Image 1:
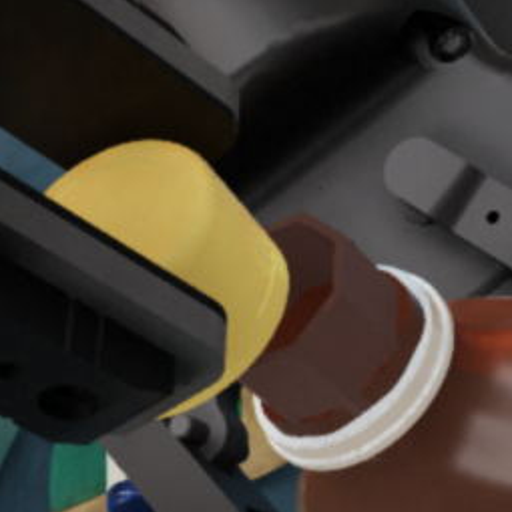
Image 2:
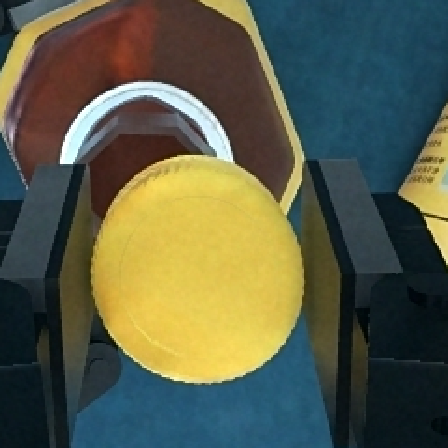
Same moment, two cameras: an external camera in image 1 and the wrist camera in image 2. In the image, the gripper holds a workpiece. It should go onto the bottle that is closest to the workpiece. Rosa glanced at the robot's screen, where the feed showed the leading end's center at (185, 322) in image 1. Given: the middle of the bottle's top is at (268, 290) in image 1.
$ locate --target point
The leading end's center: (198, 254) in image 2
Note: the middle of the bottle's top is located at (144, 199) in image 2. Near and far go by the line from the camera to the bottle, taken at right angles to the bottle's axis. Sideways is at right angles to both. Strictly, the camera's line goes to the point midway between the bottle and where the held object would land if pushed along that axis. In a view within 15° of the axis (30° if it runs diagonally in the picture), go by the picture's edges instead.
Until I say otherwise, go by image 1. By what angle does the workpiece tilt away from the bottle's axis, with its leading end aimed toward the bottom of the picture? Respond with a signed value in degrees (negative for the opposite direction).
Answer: +5

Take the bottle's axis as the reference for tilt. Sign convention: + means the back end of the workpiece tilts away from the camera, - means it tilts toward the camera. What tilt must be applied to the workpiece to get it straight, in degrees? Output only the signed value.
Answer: +4

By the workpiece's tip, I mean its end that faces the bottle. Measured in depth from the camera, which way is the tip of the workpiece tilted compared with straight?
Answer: Away from the camera
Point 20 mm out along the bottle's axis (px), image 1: (176, 205)
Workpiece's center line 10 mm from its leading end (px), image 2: (200, 265)
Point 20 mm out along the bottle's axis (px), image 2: (140, 231)
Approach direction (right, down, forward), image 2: [0.02, -0.21, 0.98]
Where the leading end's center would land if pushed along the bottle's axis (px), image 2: (197, 239)
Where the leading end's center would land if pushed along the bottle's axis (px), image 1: (225, 357)

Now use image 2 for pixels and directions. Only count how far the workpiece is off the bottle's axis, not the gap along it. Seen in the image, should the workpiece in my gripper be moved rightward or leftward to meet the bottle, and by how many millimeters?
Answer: Leftward, 8 mm
